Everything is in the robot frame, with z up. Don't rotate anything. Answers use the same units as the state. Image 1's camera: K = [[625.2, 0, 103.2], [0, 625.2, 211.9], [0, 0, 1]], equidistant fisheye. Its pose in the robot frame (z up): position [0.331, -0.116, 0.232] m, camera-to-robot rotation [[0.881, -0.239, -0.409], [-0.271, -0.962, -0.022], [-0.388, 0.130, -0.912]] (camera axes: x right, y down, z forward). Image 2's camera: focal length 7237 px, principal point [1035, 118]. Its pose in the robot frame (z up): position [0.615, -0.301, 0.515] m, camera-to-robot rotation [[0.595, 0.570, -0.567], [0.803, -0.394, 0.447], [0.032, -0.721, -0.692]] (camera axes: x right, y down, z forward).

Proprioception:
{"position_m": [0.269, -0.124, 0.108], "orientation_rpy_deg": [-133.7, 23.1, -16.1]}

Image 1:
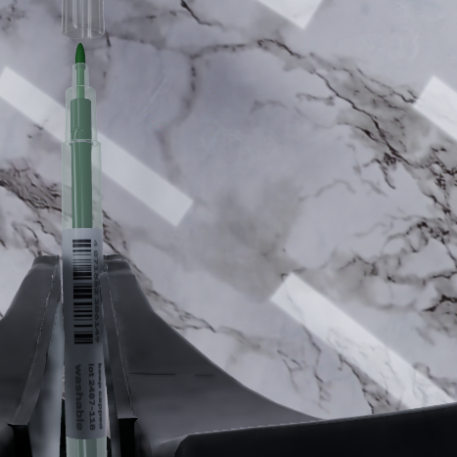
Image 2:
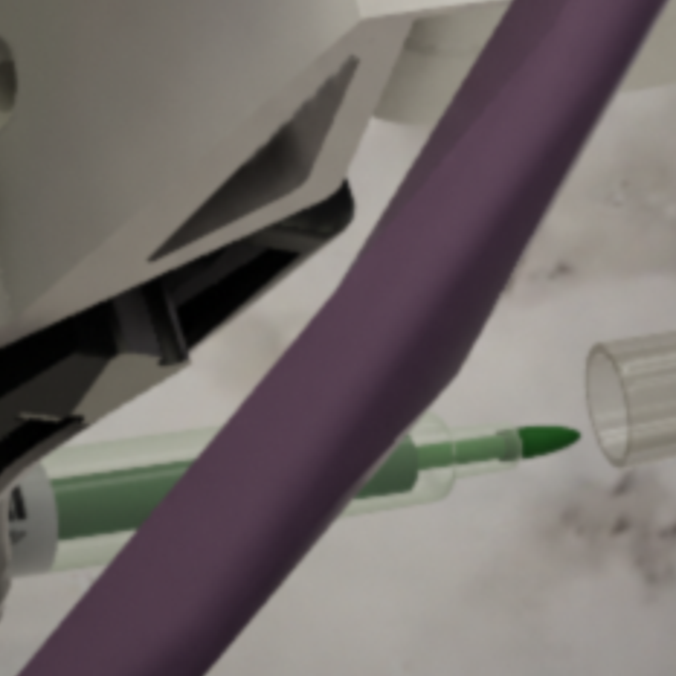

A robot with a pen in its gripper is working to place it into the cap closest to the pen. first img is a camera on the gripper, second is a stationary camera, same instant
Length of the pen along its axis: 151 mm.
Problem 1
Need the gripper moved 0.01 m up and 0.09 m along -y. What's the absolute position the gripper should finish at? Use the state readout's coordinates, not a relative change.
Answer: [0.269, -0.214, 0.118]
